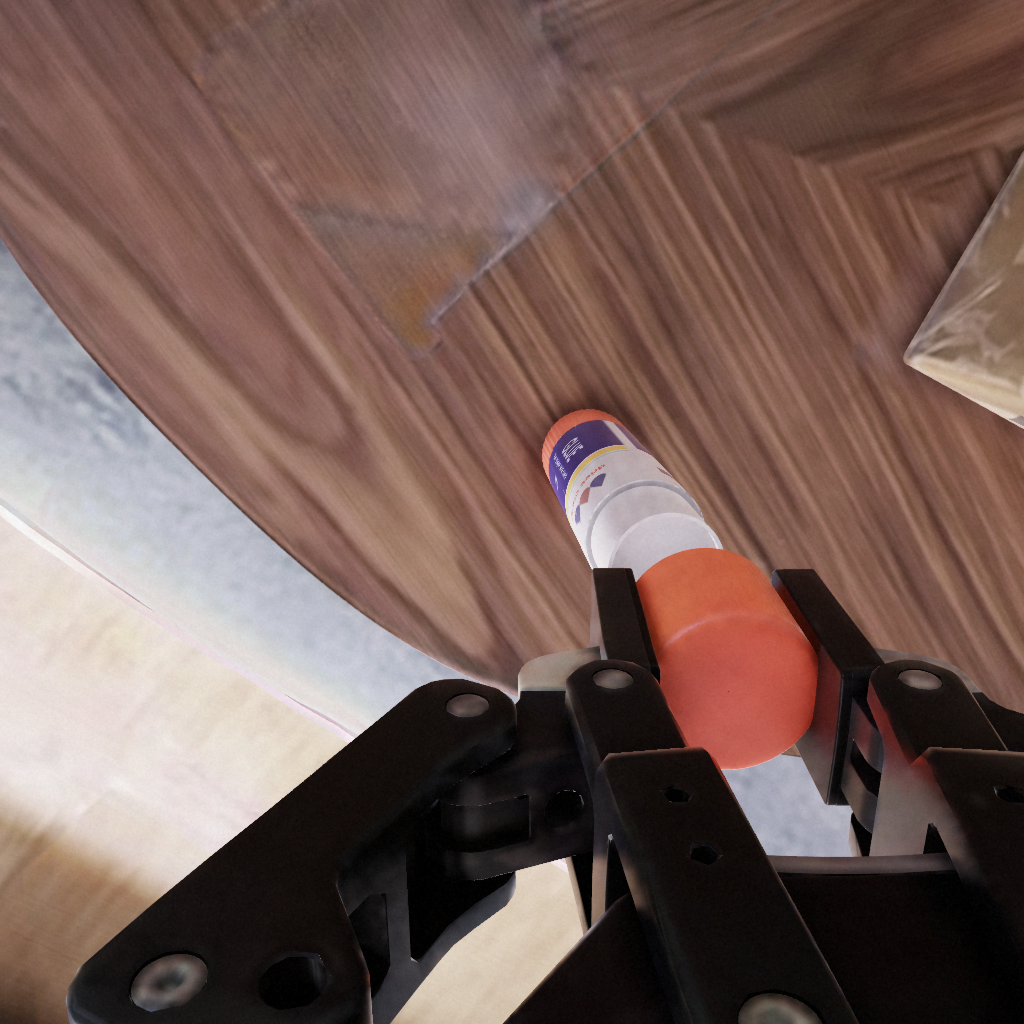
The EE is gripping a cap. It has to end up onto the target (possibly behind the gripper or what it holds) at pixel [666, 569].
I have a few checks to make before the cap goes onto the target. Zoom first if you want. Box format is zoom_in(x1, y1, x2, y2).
zoom_in(560, 460, 920, 820)
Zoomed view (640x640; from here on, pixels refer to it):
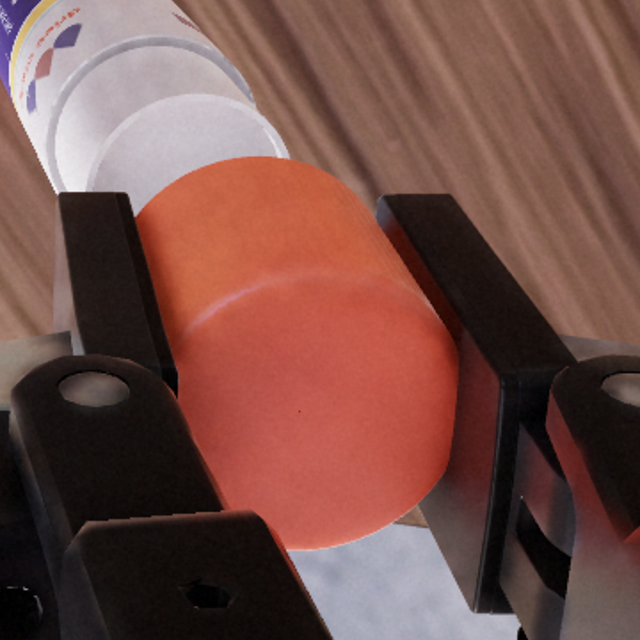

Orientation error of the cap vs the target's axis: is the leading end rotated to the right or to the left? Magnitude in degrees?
4 degrees right

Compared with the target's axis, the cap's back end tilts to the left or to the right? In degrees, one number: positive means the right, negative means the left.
-4

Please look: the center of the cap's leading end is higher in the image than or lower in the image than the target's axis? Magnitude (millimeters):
1.2 mm higher

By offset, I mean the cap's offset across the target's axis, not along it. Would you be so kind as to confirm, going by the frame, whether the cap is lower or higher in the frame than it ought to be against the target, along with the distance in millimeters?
Higher, 1.2 mm

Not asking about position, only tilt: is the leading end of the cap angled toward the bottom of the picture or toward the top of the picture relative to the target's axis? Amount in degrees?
1 degree up
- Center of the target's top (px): [190, 195]
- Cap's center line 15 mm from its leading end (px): [282, 358]
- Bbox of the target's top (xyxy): [84, 93, 294, 293]
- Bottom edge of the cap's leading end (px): [240, 410]
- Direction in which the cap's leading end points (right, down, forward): [-0.01, -0.32, 0.95]
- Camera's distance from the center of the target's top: 19.6 cm
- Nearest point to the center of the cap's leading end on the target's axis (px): [259, 296]
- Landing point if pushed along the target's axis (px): [180, 185]
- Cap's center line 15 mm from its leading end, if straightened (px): [295, 354]
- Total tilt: 5 degrees
